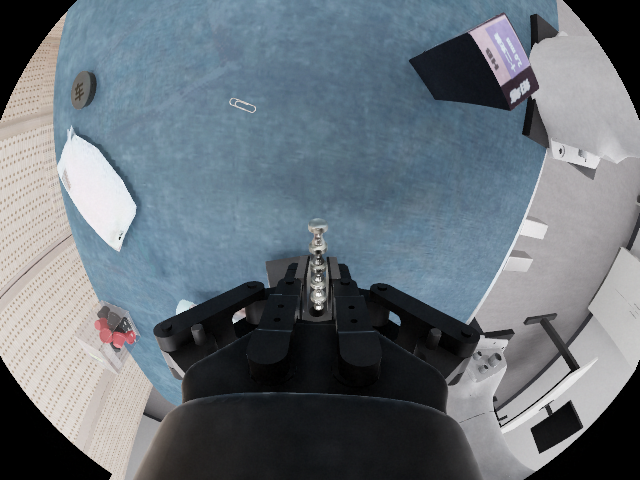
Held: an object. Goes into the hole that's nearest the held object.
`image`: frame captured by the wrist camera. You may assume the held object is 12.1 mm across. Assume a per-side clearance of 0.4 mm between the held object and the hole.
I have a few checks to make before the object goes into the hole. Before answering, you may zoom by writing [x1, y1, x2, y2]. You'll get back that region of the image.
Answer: [270, 230, 370, 330]
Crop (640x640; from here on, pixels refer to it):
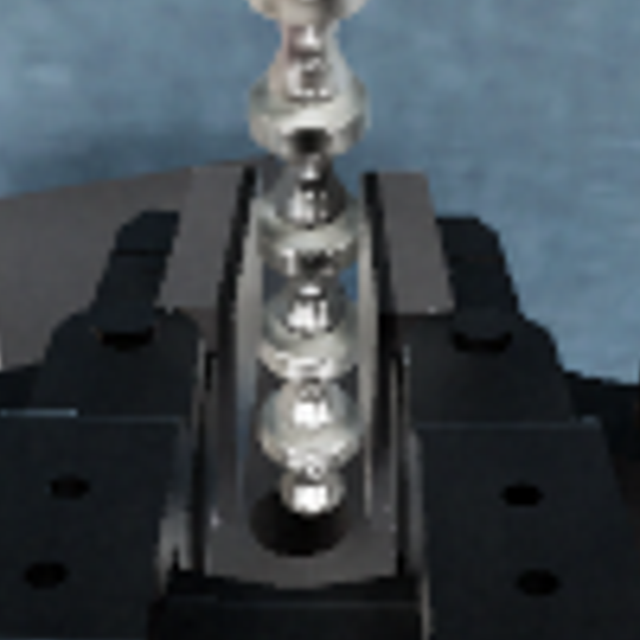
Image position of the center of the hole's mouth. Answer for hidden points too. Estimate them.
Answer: [299, 520]
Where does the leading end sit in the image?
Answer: [311, 495]
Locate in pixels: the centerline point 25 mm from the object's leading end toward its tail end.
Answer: [310, 360]
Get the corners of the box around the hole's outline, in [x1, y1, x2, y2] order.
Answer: [248, 485, 349, 556]
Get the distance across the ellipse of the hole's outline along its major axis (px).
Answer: 101 px
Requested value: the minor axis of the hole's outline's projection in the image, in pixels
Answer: 72 px
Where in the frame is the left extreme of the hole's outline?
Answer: [248, 520]
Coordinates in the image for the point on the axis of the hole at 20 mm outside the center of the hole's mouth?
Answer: [296, 403]
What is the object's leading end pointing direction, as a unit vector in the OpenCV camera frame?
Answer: [0.00, 0.82, 0.57]
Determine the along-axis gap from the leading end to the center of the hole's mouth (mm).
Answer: 3 mm
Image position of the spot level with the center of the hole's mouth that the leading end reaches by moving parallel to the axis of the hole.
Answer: [311, 510]
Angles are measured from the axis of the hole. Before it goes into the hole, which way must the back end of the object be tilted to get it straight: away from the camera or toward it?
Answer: The back end must be tilted 6.1° away from the camera.
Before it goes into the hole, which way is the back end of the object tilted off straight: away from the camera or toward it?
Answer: The back end is tilted 6.1° toward the camera.
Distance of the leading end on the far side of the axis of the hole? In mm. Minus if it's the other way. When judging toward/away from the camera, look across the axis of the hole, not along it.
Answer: 2
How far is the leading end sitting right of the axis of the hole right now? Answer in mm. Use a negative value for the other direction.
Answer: 2
